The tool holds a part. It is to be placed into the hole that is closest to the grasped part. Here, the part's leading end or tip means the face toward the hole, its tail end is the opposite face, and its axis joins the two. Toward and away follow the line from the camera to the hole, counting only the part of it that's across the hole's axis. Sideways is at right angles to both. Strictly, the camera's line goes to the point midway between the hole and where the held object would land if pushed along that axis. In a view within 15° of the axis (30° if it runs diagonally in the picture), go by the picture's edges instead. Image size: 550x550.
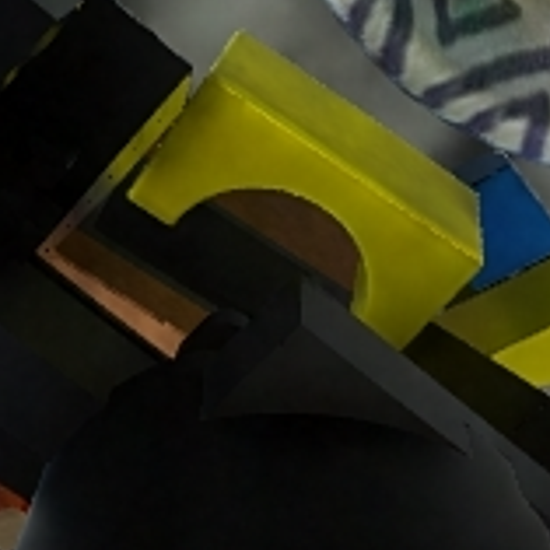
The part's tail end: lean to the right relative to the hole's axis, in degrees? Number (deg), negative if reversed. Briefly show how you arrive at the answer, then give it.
Leading end at (270, 248)
30 mm back along its center line: (358, 140)
If it were straight, that would be at (362, 142)
The difference has a component of 3.6 px to the left
At about 5.33 px/mm, that's 3.6 / 5.33 = 0.7 mm
Its tail end leans asin(0.7 / 30) = 1° that way, so its leading end points to the right
Answer: -1
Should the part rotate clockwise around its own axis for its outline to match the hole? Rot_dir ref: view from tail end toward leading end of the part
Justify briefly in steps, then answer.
Across its leading end, its midline runs from (145, 165) to (390, 326)
Matched to the hole, that would run from (143, 168) to (390, 322)
So it's rolled about 3° clockwise
Answer: no
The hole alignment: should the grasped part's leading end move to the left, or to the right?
left
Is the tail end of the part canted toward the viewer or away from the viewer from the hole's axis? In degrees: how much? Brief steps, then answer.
If it were straight, the part would be seen about 61° from end-on
It's seen about 60° from end-on
Its tail end leans 61 - 60 = 1° toward the viewer, so its leading end points away from the viewer
Answer: toward, 1 deg
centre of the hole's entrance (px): (238, 270)
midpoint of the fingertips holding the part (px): (291, 233)
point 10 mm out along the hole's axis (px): (265, 238)
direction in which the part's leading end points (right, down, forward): [-0.55, 0.70, 0.45]
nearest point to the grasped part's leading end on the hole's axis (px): (265, 238)
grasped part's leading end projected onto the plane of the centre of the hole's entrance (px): (243, 280)
